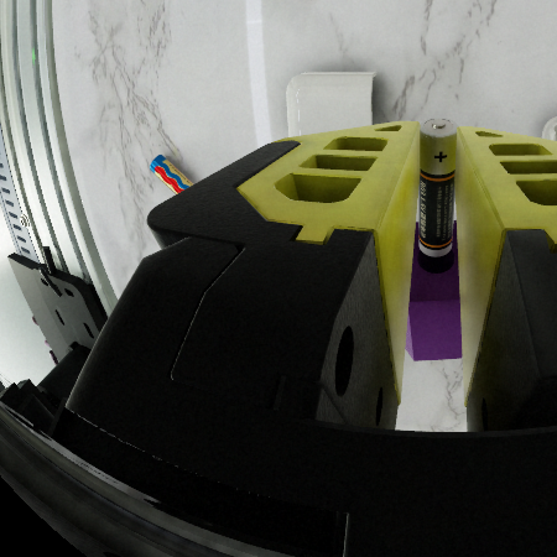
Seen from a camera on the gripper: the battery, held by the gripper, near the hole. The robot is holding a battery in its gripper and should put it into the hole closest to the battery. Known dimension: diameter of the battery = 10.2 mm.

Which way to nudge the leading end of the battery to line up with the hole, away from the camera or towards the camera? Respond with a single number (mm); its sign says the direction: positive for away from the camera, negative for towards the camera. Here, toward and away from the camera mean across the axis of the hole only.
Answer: -4.0
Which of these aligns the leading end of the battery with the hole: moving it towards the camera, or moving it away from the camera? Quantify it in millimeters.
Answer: 4.0 mm towards
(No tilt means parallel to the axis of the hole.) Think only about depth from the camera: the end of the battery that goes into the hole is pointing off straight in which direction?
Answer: Toward the camera
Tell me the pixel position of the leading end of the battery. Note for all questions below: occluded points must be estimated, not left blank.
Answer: (435, 246)
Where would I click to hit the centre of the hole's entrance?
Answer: (436, 258)
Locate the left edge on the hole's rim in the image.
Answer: (417, 257)
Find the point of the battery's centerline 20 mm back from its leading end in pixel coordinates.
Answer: (436, 198)
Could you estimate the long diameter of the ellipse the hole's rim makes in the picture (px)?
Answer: 38
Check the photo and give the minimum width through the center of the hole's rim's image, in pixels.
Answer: 30
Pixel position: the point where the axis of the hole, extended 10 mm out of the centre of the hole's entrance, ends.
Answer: (436, 238)
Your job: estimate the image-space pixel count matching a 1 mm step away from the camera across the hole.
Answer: 2.6
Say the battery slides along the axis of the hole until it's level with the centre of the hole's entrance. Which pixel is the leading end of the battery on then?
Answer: (435, 247)
